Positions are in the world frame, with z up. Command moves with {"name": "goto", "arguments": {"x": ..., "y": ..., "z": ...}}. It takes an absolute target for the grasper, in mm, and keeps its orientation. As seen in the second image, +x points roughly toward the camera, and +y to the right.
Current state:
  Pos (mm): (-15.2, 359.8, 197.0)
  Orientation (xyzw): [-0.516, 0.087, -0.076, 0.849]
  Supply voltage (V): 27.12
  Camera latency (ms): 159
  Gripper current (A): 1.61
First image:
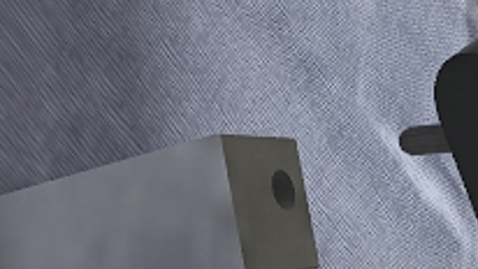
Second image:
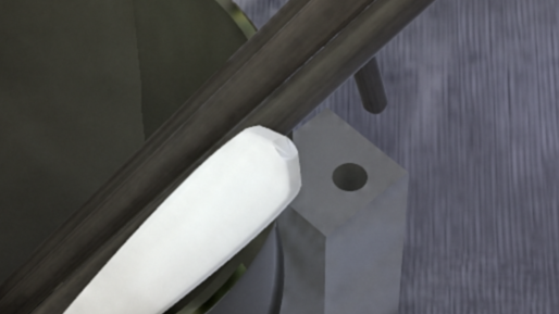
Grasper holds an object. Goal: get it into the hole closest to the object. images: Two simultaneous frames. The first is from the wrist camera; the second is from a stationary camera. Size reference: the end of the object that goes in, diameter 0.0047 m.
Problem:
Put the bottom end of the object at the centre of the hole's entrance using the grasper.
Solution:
{"name": "goto", "arguments": {"x": -15.3, "y": 355.6, "z": 176.5}}
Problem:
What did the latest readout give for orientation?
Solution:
[-0.516, 0.087, -0.076, 0.849]
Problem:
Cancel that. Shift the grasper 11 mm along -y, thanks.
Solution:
{"name": "goto", "arguments": {"x": -15.2, "y": 348.8, "z": 197.0}}
